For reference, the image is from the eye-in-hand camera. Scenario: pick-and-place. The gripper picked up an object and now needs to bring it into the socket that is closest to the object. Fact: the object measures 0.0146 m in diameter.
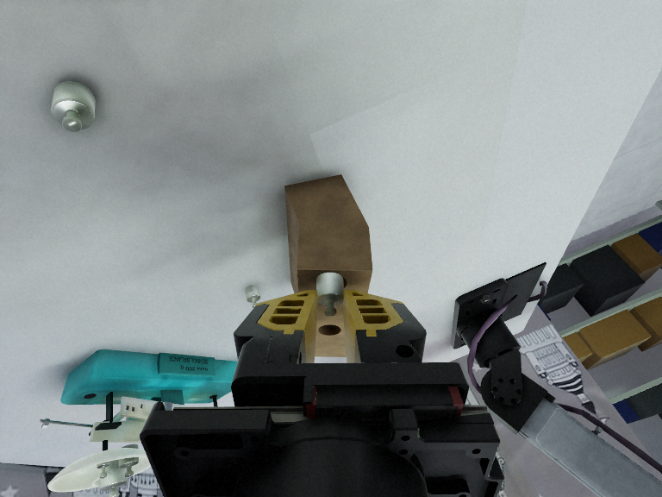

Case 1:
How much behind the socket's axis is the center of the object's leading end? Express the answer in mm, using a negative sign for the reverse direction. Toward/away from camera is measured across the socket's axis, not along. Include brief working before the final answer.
Leading end at [329, 278], socket at [333, 283]
Gap along the axis ≈ 0.7 mm
Pushed straight in, it lands at [329, 277]
Its miss has a component of 5.7 px toward the viewer
Scale that way ≈ 1.03 px/mm
Offset = 5.7 / 1.03 = 5.5 mm
Answer: -5.5
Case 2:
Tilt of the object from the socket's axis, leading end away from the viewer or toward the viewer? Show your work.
If it were straight, the object would be seen about 55° from end-on
It's seen about 60° from end-on
Its tail end leans 60 - 55 = 5° away from the viewer, so its leading end points toward the viewer
Answer: Toward
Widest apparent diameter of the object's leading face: 27 px
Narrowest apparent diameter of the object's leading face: 14 px
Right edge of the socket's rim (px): [347, 283]
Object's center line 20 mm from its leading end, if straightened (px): [329, 311]
